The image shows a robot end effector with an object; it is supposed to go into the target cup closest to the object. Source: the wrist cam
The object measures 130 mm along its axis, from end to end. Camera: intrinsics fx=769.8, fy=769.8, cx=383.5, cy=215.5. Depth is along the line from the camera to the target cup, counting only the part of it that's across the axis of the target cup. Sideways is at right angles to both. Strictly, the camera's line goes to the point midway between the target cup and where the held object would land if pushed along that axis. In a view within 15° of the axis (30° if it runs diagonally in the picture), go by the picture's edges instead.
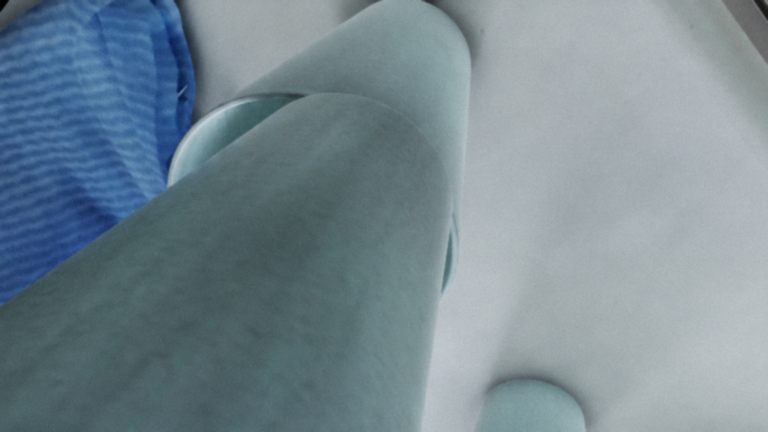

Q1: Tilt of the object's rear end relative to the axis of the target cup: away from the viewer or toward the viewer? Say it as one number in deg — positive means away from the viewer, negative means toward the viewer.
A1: 1
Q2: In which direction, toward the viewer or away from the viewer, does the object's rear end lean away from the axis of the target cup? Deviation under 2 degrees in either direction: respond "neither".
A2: neither
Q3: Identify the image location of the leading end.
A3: (351, 186)
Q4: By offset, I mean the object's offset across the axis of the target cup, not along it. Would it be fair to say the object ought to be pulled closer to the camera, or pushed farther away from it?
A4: pushed
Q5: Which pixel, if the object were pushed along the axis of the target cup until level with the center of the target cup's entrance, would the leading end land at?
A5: (356, 177)
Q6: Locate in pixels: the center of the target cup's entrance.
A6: (307, 233)
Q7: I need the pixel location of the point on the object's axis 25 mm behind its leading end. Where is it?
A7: (319, 239)
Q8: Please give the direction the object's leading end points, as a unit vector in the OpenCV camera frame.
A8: [0.28, -0.54, 0.79]
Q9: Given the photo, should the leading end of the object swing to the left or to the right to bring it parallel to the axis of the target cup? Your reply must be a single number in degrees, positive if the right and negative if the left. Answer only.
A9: -2
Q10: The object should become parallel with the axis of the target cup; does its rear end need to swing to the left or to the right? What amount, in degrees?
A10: right, 2 degrees
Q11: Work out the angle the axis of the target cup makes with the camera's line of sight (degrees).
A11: 41 degrees
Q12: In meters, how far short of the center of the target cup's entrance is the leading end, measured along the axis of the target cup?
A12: 0.0046 m
